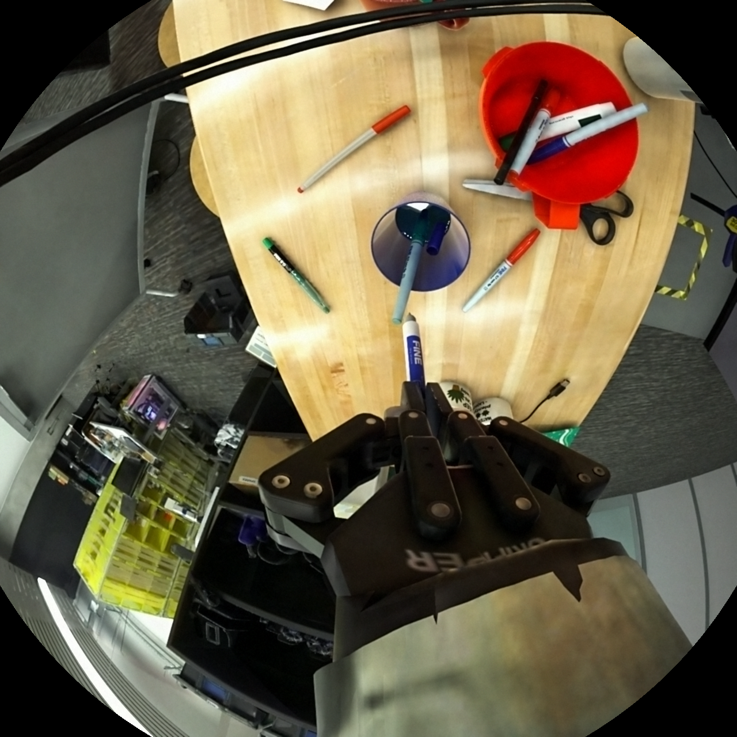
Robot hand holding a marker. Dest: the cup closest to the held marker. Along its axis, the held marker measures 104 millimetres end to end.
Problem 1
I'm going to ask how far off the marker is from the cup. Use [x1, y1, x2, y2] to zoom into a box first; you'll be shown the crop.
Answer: [310, 180, 570, 440]
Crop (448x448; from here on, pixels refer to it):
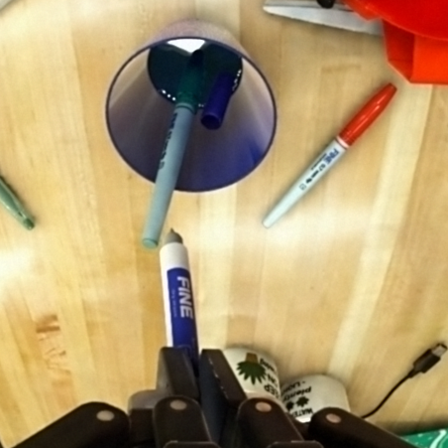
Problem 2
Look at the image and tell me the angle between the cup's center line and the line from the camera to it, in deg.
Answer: 23
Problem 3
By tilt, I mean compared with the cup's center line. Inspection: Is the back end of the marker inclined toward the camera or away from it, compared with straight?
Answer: The back end is inclined 7° away from the camera.
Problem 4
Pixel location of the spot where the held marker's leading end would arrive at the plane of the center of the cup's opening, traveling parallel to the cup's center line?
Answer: (177,178)
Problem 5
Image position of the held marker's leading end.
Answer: (171,228)
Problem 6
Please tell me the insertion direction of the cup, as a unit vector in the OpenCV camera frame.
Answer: [0.18, -0.71, 0.68]
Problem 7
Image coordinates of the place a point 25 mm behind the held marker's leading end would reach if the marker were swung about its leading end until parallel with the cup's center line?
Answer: (166,264)
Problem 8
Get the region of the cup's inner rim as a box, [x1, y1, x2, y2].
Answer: [108, 40, 274, 190]
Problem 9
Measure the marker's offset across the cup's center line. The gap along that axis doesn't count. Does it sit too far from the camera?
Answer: Yes.
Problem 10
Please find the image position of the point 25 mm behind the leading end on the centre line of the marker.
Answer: (175,270)
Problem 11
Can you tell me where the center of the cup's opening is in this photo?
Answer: (190,119)
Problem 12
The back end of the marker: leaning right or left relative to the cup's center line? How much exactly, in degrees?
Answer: 9 degrees right
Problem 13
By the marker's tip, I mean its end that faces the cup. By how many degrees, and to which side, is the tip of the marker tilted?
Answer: 9° to the left
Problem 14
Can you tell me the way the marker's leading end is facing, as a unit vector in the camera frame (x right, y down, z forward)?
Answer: [0.02, -0.80, 0.60]
